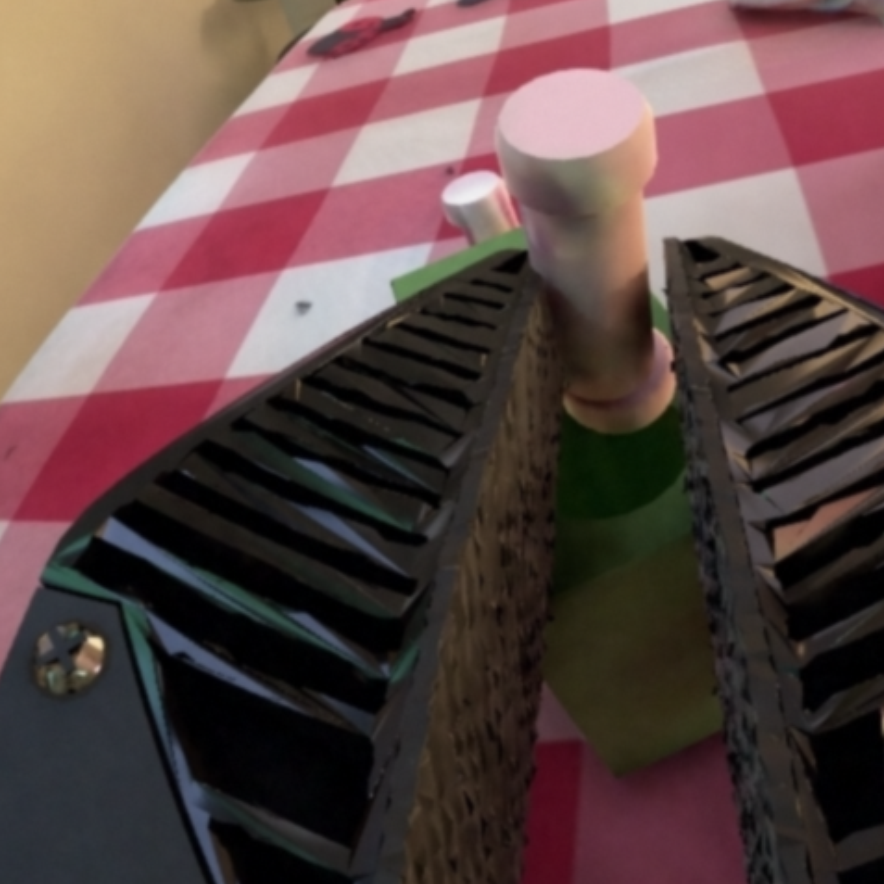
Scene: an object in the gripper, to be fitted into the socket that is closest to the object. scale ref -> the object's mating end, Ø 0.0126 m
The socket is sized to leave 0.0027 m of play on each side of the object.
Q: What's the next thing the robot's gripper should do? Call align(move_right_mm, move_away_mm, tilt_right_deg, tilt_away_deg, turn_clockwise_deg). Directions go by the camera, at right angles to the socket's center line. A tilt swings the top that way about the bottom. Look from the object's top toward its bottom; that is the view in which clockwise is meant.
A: align(-3.4, -6.6, -5, 16, 0)
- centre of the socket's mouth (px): (607, 453)
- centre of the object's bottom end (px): (618, 391)
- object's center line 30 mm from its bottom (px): (588, 195)
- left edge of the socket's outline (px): (526, 481)
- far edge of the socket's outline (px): (588, 399)
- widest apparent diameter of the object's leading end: 115 px
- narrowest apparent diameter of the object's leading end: 93 px
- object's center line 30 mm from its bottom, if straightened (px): (538, 155)
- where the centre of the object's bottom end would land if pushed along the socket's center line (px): (623, 403)
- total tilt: 16°
